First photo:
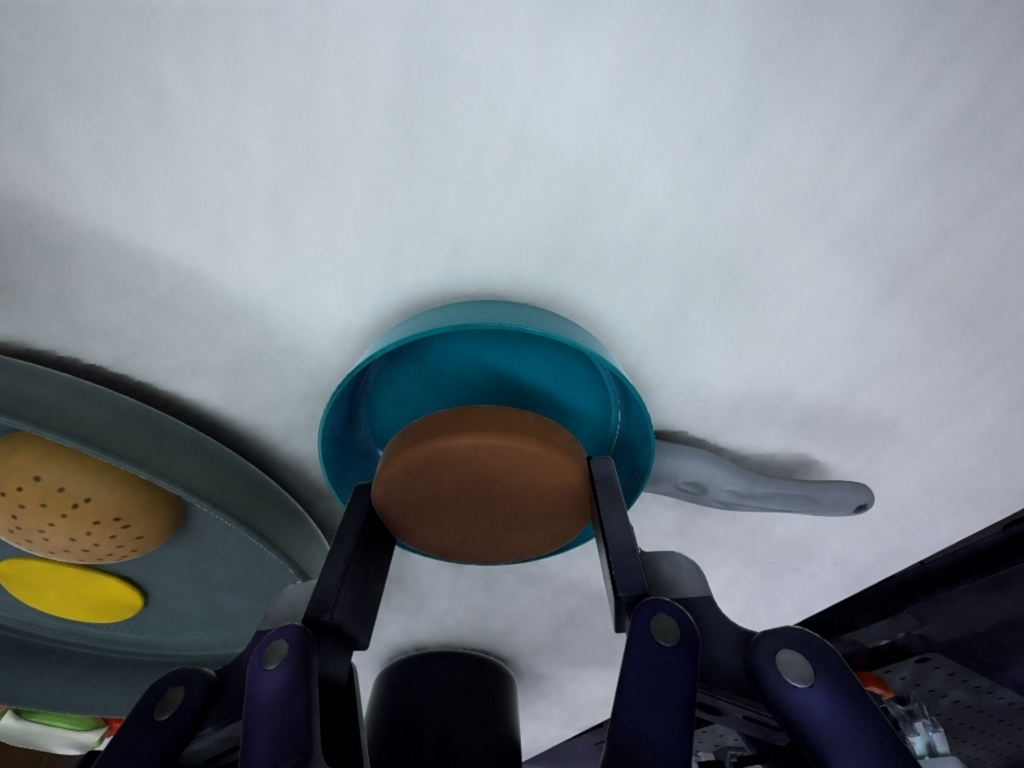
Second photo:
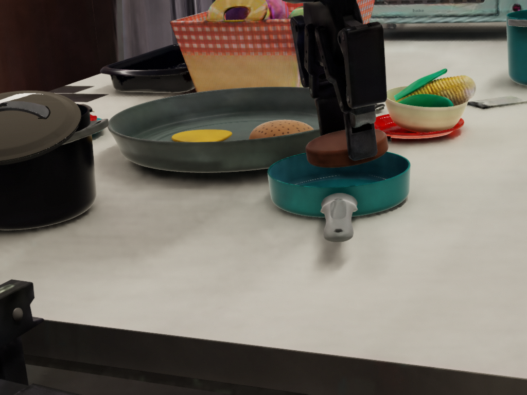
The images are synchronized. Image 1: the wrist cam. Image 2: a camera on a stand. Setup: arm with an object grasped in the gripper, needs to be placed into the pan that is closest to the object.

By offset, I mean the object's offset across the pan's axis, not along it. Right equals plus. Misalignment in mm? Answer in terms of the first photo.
-1.0 mm
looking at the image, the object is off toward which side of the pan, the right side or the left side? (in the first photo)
the left side
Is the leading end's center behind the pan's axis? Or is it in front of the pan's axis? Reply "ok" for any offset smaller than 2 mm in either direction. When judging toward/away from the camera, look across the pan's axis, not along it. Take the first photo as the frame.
in front
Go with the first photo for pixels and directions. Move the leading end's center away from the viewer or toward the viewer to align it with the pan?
away
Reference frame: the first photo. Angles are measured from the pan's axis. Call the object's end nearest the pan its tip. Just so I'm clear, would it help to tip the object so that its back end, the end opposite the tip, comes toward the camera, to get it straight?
Yes
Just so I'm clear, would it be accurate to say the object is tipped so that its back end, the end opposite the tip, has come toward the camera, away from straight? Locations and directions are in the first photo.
No
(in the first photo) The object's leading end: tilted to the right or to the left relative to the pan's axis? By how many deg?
1 deg left
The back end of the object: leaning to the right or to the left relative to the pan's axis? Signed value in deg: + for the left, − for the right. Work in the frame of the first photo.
-1
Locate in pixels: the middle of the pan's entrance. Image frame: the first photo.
[489, 474]
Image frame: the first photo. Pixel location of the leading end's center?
[486, 476]
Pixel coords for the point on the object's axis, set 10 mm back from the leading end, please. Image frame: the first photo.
[485, 505]
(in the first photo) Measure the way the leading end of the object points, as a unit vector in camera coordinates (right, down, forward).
[-0.03, -0.64, 0.77]
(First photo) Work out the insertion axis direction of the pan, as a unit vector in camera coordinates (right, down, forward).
[-0.02, -0.55, 0.83]
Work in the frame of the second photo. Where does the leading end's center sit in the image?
[347, 155]
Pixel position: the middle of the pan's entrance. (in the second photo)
[338, 166]
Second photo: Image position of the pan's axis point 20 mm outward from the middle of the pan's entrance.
[337, 142]
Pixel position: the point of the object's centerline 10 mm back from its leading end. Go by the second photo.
[346, 143]
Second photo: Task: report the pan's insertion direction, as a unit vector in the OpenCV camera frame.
[0.07, 0.95, 0.29]
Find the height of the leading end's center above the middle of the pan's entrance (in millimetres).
8.5
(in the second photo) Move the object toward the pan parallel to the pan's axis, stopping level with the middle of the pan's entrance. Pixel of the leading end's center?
[348, 165]
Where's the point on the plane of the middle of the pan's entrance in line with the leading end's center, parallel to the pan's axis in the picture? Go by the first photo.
[487, 457]
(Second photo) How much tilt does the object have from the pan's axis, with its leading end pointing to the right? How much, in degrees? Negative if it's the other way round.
6
